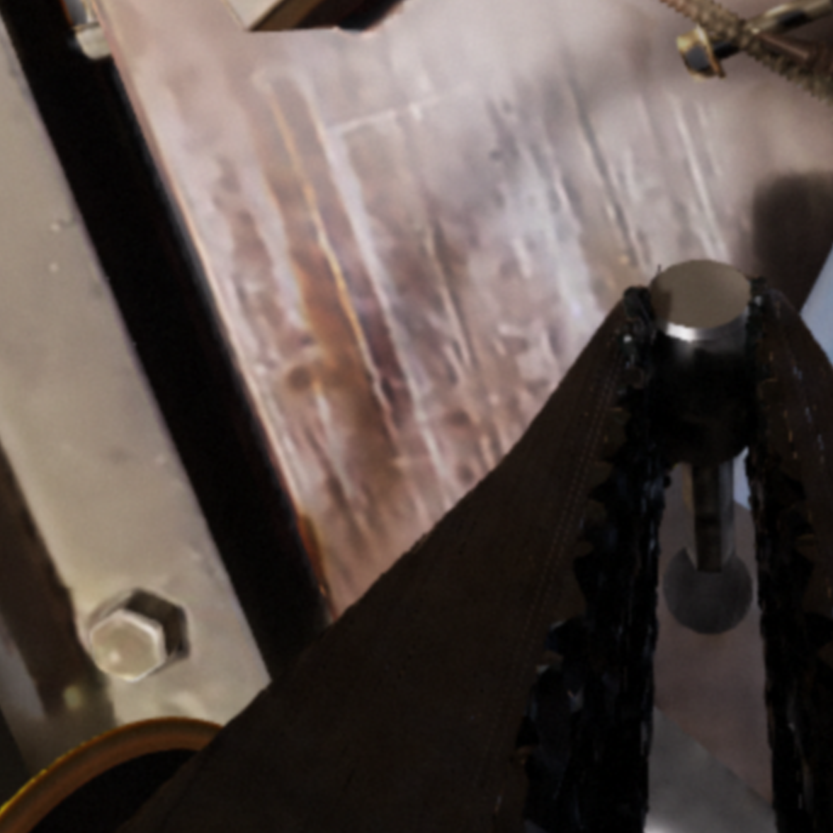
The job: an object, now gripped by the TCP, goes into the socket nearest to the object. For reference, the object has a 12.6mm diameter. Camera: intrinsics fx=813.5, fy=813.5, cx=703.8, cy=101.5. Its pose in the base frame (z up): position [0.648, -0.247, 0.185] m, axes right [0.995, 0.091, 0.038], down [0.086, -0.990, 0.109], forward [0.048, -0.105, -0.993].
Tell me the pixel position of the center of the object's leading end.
(710,554)
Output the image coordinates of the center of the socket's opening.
(707,586)
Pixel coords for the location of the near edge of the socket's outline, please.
(699,634)
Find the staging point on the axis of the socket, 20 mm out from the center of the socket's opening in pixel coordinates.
(722,501)
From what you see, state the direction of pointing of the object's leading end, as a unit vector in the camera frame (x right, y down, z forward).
[0.03, 0.87, 0.48]
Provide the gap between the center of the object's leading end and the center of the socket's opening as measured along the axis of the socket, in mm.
13.2
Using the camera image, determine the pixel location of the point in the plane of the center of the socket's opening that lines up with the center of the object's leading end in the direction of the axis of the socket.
(701,609)
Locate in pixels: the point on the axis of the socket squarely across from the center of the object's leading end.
(717,531)
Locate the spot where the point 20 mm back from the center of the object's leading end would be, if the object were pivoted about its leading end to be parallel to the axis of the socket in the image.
(727,459)
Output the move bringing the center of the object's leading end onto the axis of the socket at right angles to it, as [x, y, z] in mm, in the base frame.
[0.9, 1.3, -3.1]
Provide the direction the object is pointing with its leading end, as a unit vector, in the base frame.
[0.13, -0.91, -0.39]
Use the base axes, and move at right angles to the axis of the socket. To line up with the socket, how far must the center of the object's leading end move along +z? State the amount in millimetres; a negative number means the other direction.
-3.1
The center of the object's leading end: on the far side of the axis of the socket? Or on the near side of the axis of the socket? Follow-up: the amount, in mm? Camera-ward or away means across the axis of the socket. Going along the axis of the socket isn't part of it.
3.4 mm to the near side
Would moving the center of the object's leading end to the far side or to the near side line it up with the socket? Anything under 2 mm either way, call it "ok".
Far side
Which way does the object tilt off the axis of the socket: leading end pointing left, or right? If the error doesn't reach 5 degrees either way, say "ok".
Right
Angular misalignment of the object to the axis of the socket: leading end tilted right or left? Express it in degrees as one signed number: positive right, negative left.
7.3
